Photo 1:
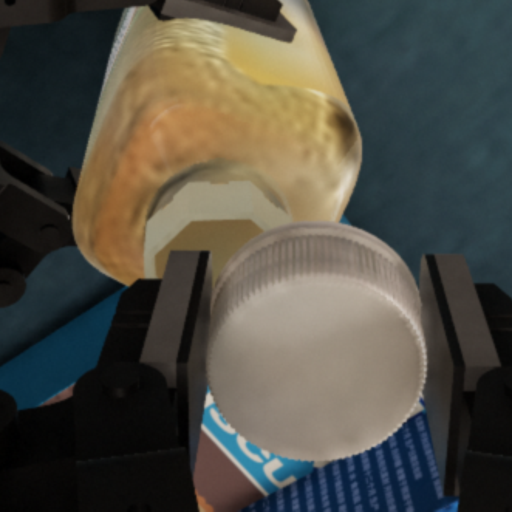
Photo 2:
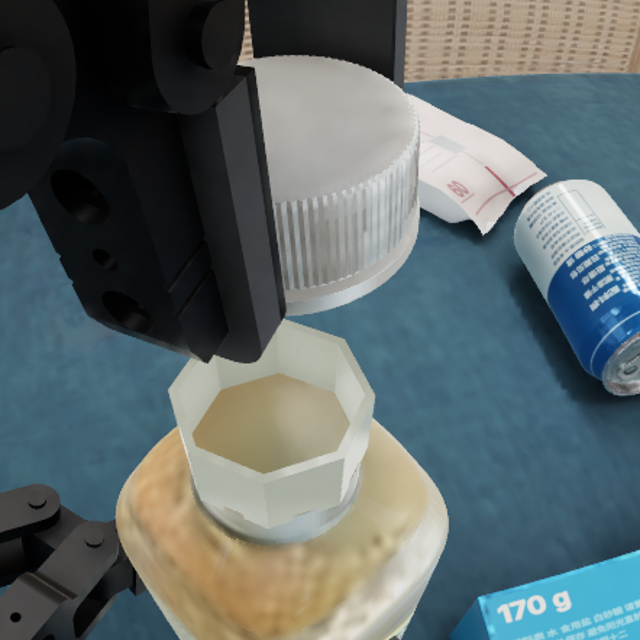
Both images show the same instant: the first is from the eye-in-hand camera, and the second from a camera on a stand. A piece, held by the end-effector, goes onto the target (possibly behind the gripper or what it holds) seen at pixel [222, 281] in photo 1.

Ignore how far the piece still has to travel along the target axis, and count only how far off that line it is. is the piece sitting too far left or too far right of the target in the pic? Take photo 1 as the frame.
too far right
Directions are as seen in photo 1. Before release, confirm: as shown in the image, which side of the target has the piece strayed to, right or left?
Right
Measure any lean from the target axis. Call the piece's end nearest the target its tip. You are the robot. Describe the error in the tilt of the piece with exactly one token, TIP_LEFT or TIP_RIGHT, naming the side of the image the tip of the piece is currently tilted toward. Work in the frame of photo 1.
TIP_RIGHT
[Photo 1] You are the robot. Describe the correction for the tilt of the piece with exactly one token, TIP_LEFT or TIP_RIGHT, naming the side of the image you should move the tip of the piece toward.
TIP_LEFT
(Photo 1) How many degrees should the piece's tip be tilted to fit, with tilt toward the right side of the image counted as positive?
-5°
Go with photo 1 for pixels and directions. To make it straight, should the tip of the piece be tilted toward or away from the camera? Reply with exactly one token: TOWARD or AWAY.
TOWARD
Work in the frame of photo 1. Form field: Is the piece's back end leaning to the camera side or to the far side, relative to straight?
The back end leans 2° to the camera side.
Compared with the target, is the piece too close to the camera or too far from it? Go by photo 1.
Too close
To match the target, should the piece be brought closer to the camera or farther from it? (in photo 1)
Farther
